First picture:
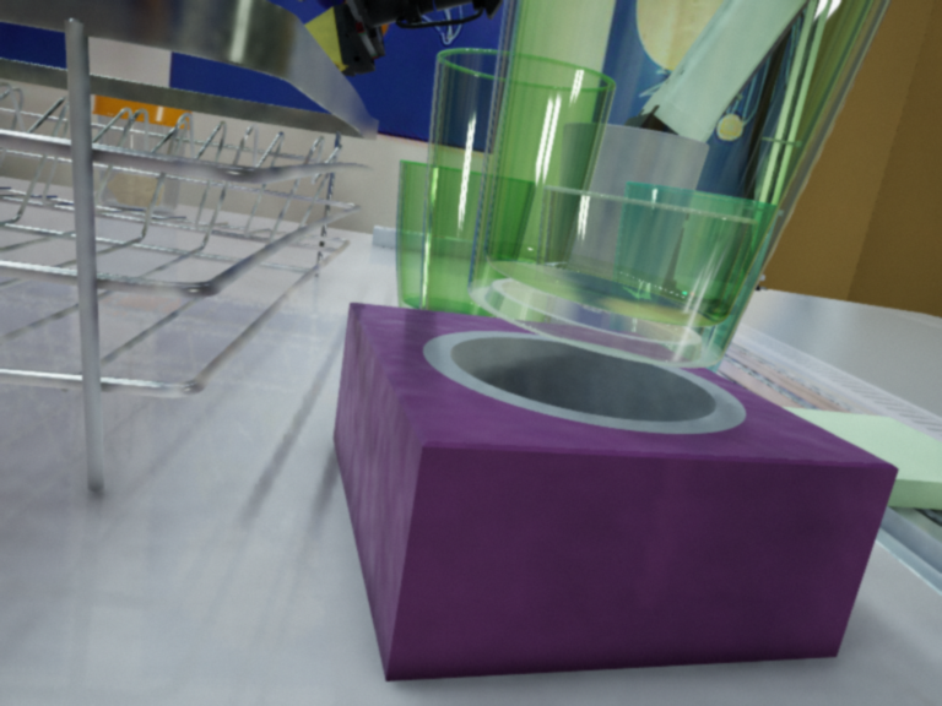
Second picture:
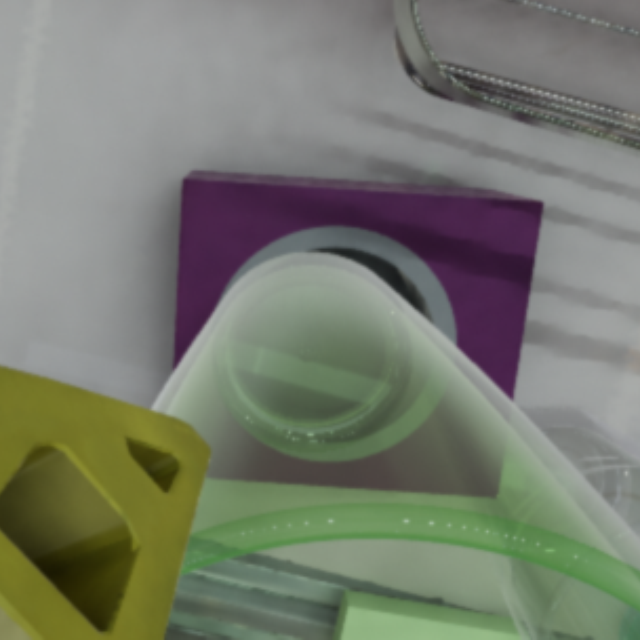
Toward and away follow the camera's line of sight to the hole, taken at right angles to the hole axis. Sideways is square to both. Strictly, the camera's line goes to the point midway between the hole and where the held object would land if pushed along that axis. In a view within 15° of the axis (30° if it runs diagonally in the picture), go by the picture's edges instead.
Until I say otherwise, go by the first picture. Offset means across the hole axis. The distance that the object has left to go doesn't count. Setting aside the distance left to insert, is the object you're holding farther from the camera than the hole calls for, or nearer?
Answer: Nearer

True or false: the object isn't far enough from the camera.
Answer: True

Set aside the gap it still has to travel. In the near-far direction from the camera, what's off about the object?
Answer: It's too near the camera.

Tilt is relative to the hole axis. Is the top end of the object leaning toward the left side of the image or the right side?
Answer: Right side

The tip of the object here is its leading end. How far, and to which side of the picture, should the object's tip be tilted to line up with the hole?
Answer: 5° to the right
